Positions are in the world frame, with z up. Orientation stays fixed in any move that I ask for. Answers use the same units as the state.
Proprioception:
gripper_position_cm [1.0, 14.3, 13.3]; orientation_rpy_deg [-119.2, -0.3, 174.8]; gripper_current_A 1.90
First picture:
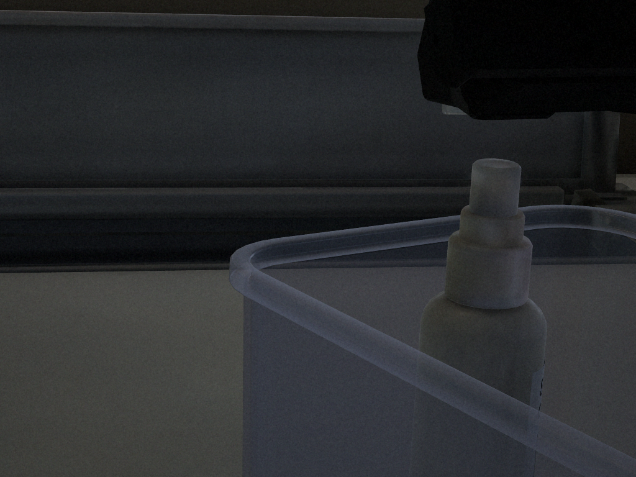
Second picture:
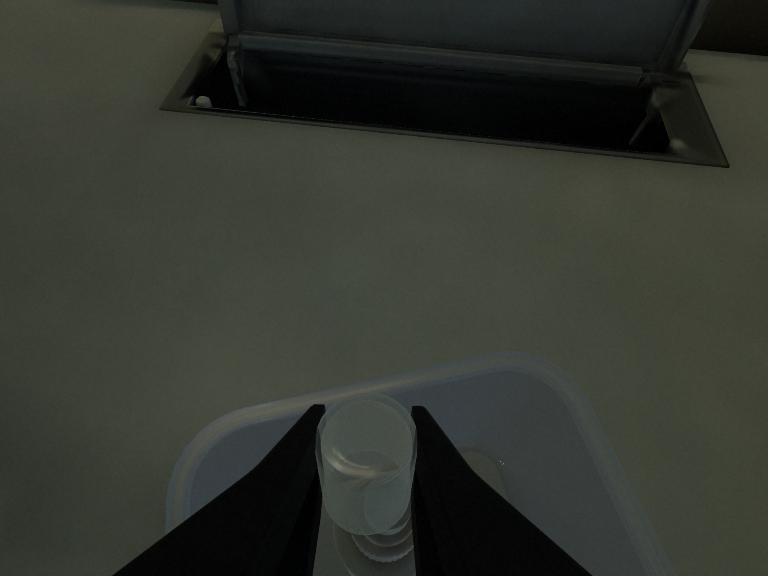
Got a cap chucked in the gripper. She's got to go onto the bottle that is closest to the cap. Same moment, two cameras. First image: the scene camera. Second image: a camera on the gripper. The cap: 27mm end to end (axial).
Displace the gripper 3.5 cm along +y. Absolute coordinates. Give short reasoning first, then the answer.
Now at [1.0, 14.3, 13.3]
Move by [0.0, 3.5, 0.0]
x: 1.0 + 0.0 = 1.0
y: 14.3 + 3.5 = 17.8
z: 13.3 + 0.0 = 13.3
So: [1.0, 17.8, 13.3]
